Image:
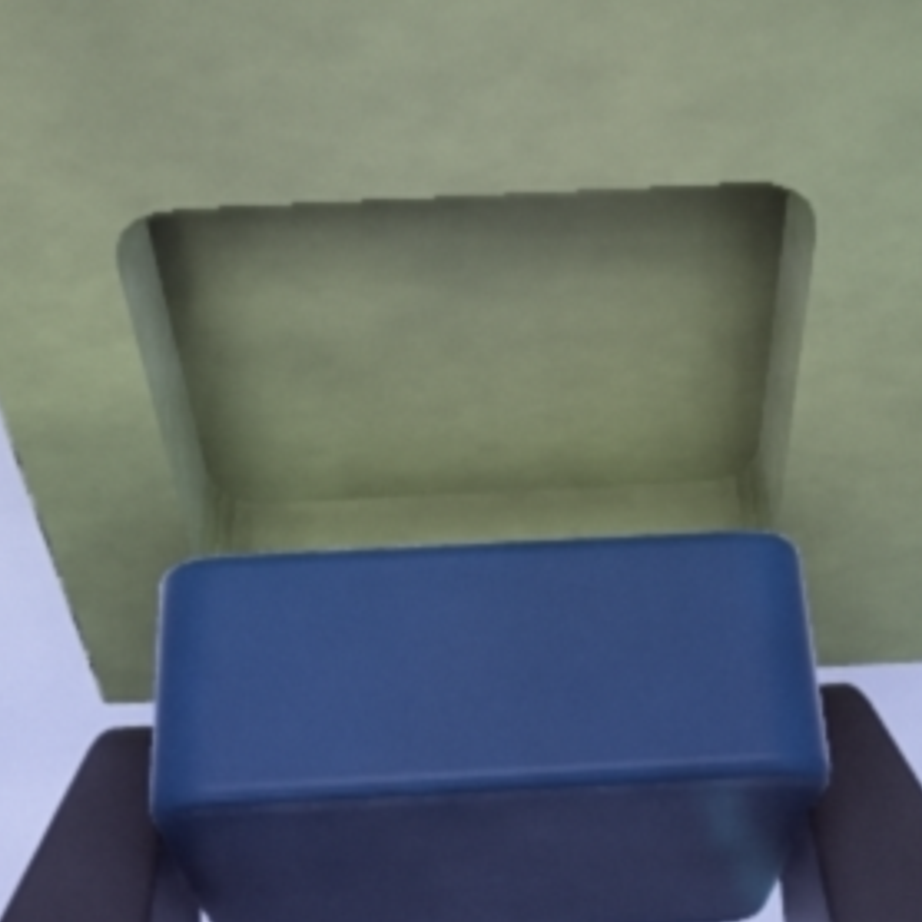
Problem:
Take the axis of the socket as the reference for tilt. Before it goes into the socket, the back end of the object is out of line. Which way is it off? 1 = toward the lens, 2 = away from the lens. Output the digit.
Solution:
2
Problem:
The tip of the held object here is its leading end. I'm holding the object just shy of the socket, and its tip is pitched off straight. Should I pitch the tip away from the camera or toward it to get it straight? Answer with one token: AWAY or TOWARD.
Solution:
AWAY
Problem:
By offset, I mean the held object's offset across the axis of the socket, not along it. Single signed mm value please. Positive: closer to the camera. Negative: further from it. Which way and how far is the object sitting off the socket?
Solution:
-12.1
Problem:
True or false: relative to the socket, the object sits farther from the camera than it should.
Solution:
True
